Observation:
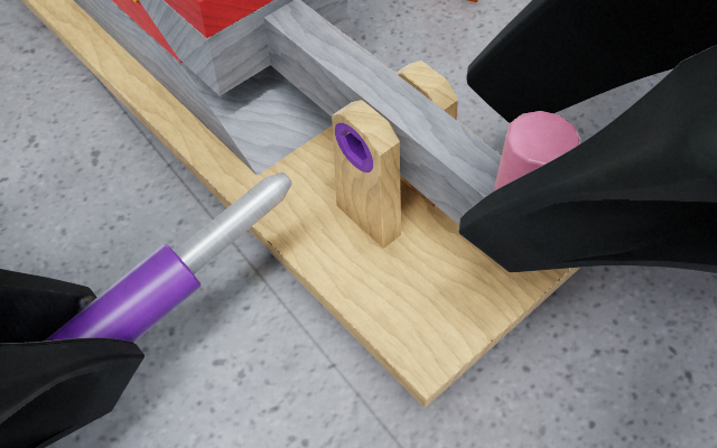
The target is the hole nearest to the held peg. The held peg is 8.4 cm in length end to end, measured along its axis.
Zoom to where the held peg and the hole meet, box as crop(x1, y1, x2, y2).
crop(180, 20, 440, 280)
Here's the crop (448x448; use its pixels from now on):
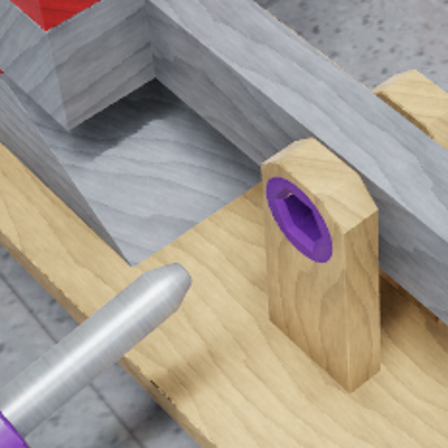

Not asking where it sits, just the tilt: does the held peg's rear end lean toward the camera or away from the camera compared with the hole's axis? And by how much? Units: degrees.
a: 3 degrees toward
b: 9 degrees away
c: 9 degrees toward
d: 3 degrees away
b

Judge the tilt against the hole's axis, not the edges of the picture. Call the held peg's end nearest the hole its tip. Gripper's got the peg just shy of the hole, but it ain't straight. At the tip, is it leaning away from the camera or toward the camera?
Toward

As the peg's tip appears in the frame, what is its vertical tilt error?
Tip tilted up

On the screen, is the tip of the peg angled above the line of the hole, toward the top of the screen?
Yes

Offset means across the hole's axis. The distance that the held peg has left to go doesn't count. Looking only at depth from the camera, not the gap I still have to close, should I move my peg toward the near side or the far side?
Toward the far side.

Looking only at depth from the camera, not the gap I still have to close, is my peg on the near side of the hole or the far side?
It's on the near side.

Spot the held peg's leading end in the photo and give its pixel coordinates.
[184, 271]

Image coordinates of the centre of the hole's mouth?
[300, 219]

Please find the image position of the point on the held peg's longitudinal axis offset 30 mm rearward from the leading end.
[37, 393]

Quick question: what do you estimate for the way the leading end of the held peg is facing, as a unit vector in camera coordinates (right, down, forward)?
[0.74, -0.64, 0.21]

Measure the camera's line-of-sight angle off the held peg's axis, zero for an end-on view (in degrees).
80 degrees

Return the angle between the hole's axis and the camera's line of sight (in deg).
65 degrees

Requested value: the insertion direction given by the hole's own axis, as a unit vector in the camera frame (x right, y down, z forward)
[0.74, -0.56, 0.37]

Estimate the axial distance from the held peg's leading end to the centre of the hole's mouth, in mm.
24.1 mm

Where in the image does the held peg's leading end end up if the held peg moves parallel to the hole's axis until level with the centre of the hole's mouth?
[298, 193]
